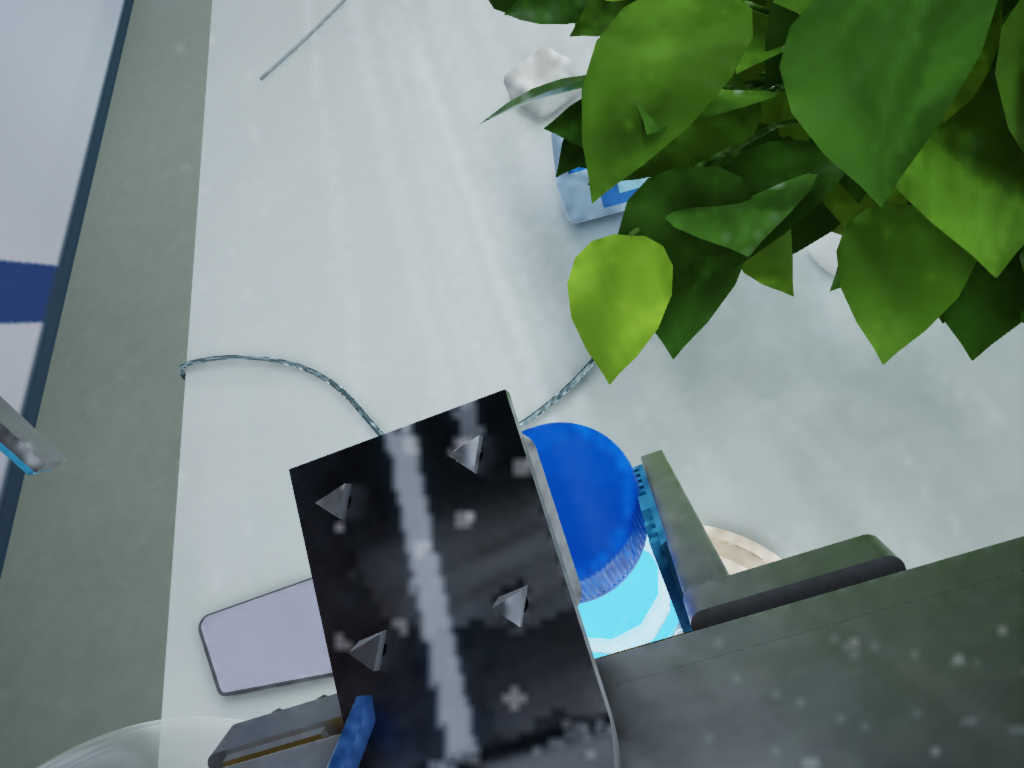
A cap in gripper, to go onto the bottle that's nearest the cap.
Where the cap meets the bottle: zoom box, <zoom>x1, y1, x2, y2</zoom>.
<zoom>400, 438, 730, 768</zoom>
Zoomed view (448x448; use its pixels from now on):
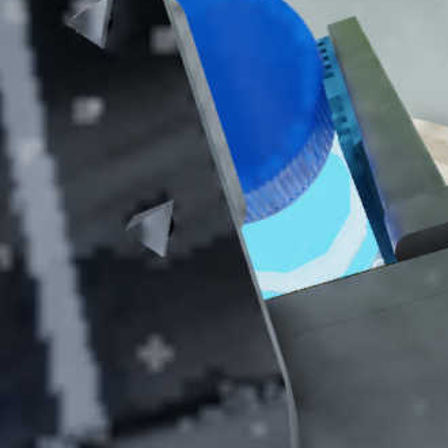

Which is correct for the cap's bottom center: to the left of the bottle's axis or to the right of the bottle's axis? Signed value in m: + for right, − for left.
-0.0028

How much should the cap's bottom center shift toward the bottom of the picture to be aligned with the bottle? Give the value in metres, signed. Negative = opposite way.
+0.0083

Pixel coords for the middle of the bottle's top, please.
(270, 188)

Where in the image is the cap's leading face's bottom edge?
(235, 227)

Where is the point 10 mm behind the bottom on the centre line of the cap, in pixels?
(217, 100)

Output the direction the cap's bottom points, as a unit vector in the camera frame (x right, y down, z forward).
[0.30, 0.50, 0.81]

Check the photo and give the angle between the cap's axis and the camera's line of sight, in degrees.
23

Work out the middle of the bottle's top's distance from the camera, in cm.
18.8 cm

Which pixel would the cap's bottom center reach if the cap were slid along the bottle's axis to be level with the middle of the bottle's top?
(253, 149)

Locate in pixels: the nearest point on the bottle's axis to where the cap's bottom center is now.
(246, 160)
